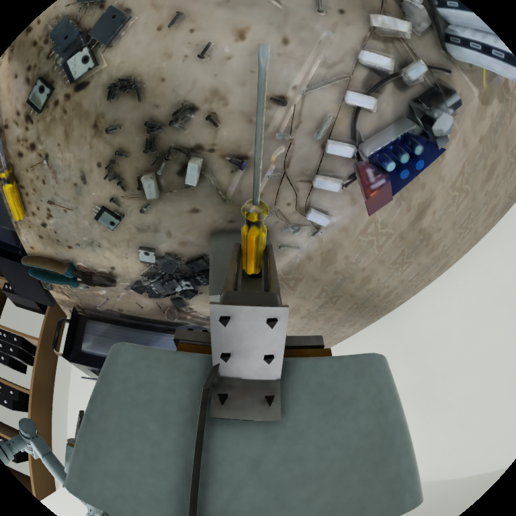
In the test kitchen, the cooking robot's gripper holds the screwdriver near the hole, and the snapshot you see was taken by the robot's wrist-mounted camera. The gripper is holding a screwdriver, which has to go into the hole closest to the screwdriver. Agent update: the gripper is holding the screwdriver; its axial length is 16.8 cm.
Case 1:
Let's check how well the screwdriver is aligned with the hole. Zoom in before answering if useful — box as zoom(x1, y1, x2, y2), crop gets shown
zoom(180, 200, 300, 320)
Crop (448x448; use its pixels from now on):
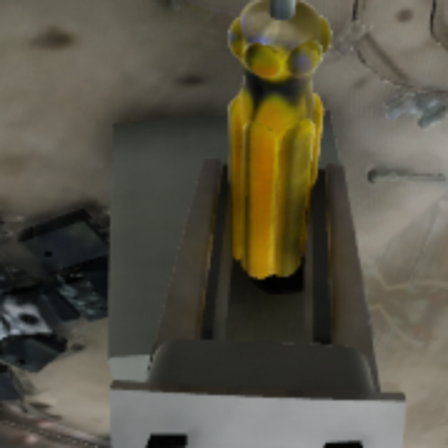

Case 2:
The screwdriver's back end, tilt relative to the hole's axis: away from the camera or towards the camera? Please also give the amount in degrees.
Away, 1°

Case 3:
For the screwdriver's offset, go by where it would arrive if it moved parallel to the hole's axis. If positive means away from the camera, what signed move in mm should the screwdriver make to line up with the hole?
+5.7 mm

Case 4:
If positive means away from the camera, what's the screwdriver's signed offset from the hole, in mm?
-5.7 mm

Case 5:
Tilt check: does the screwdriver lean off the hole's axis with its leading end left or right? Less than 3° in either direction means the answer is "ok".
ok

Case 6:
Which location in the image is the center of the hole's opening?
[284, 257]

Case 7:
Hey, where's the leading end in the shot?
[268, 254]

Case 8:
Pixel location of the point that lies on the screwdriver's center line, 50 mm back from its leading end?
[276, 97]

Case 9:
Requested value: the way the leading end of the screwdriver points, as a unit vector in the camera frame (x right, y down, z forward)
[-0.05, 0.63, 0.77]

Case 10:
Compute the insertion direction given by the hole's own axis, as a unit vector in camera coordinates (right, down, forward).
[-0.03, 0.62, 0.78]

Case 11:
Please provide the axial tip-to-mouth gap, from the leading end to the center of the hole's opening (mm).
9.2 mm

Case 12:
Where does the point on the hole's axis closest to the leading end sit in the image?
[285, 235]

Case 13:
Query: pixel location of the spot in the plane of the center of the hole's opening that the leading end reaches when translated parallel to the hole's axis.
[268, 276]
